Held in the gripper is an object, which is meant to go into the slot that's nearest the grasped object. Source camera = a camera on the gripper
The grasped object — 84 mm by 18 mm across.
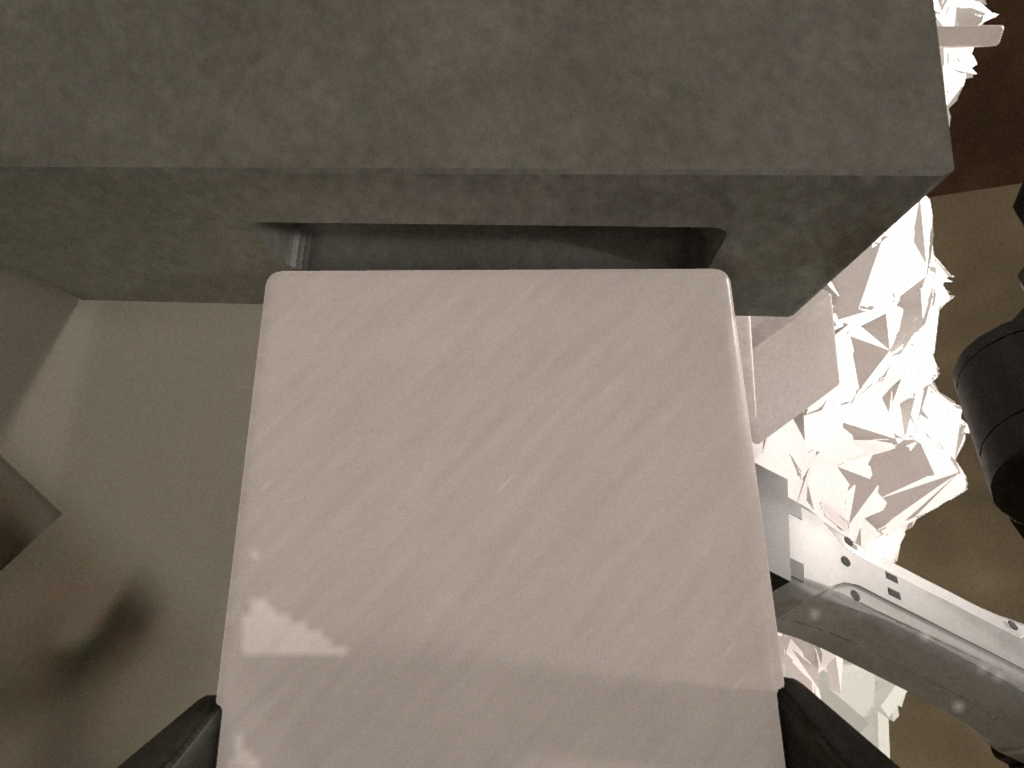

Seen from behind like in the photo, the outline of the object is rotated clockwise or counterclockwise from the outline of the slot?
clockwise
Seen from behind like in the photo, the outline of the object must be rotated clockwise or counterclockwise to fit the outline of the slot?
counterclockwise
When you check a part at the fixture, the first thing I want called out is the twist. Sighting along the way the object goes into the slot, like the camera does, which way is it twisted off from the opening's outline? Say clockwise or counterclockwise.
clockwise
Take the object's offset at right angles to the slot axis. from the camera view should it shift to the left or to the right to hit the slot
to the left
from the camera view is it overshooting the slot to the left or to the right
to the right
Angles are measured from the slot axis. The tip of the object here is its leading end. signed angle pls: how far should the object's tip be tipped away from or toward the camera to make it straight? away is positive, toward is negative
-5°
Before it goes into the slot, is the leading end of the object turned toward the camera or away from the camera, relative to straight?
away
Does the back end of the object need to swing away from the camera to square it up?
Yes
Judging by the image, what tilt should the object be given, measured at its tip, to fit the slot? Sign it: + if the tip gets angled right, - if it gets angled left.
4°
